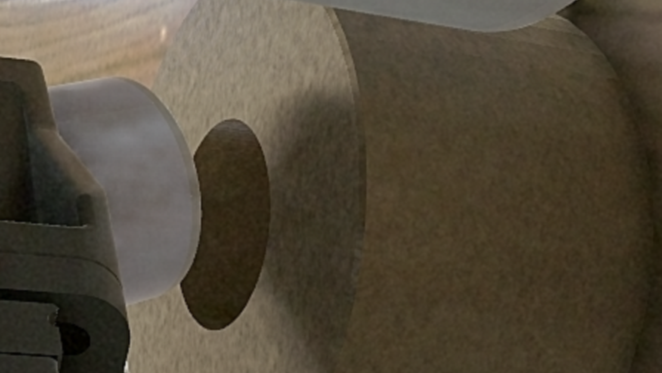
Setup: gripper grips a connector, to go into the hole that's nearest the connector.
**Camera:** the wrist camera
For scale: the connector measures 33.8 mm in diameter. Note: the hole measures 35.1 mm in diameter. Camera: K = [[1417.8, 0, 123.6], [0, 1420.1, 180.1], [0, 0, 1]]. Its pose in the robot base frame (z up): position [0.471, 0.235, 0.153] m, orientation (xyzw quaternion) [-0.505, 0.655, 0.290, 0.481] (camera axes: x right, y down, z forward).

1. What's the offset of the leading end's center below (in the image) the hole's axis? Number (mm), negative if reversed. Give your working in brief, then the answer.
Leading end at [133, 186], hole at [220, 224]
Gap along the axis ≈ 22.3 mm
Pushed straight in, it lands at [265, 201]
Its miss has a component of 27.3 px up in the image
Scale that way ≈ 6.23 px/mm
Offset = 27.3 / 6.23 = 4.4 mm
So: -4.4
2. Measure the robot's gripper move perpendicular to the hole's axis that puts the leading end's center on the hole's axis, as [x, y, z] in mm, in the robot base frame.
[1.2, 15.9, 0.0]
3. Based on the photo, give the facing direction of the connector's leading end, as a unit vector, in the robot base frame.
[0.34, 0.12, -0.93]
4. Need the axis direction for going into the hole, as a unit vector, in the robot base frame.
[0.00, 0.00, -1.00]
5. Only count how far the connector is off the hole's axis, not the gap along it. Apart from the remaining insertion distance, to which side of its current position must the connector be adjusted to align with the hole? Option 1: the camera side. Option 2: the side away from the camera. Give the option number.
2
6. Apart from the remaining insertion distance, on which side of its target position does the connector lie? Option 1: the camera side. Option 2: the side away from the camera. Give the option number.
1
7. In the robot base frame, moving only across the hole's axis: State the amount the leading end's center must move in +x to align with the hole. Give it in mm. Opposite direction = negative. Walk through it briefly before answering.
Move down in the image ≈ 4.4 mm, along [-0.94, 0.35, 0.00]
Move away from the camera ≈ 15.3 mm, along [0.35, 0.94, 0.00]
x: 4.4 × -0.94 + 15.3 × 0.35 = 1.2 mm
So: +1.2
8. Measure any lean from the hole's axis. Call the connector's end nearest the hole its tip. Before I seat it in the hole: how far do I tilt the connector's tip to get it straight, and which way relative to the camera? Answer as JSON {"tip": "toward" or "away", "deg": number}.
{"tip": "toward", "deg": 14}
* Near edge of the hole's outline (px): [269, 230]
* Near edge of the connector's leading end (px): [202, 185]
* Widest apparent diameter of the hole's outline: 212 px
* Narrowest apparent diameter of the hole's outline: 92 px
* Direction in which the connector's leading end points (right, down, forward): [0.81, -0.18, 0.56]
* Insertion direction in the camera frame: [0.92, 0.11, 0.37]
